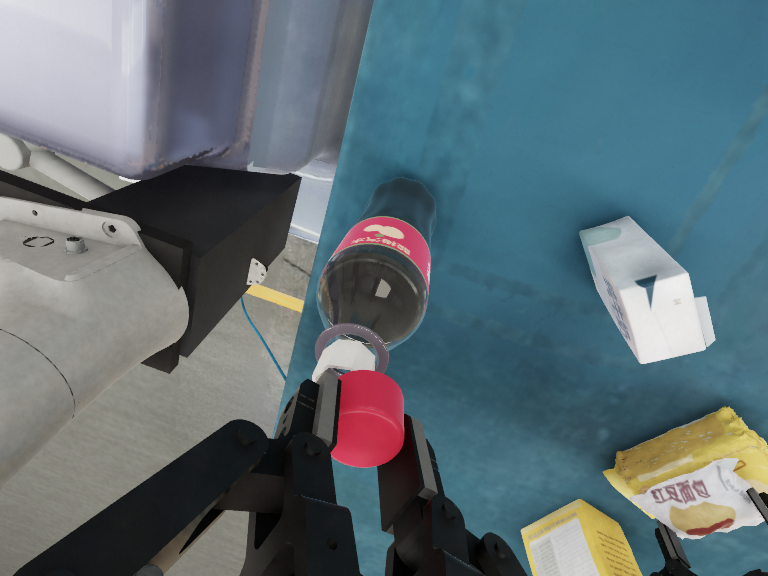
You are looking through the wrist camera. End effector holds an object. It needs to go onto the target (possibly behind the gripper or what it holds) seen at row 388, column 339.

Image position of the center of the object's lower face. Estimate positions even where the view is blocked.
[365, 400]

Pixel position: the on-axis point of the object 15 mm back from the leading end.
[362, 429]

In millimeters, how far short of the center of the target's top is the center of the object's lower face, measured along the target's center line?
5.9 mm

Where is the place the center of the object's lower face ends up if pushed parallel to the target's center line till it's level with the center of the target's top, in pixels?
[367, 390]

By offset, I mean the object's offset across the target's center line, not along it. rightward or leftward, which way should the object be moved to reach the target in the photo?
leftward

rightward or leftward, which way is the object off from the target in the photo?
rightward

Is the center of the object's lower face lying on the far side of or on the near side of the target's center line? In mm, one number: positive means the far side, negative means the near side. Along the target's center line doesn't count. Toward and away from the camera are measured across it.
-3.5

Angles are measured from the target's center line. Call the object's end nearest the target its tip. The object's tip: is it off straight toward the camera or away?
Away, by 2°.

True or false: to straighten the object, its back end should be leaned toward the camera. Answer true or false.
false

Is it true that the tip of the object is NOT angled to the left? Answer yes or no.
no

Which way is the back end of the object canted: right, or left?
It's canted right.
